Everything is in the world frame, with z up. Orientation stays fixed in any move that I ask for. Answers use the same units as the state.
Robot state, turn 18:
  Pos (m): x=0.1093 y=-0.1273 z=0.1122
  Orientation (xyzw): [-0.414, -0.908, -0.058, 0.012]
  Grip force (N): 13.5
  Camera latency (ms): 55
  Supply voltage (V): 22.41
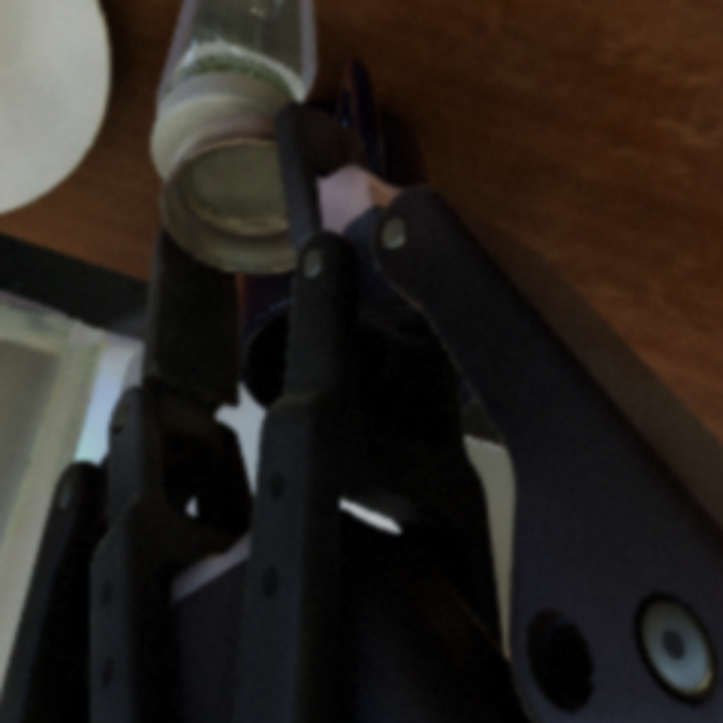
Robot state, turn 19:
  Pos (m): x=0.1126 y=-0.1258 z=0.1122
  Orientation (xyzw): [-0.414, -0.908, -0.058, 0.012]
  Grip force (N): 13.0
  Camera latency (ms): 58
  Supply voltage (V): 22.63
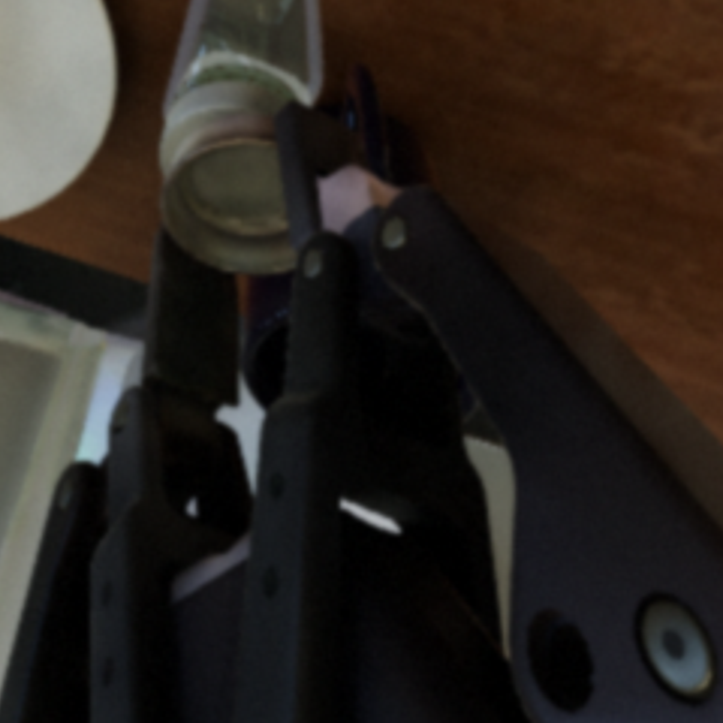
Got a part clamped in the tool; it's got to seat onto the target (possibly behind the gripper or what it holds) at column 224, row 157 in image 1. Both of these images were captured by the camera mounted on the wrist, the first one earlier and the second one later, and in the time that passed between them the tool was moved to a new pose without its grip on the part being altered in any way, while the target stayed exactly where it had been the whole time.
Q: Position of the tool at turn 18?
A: x=0.1093 y=-0.1273 z=0.1122
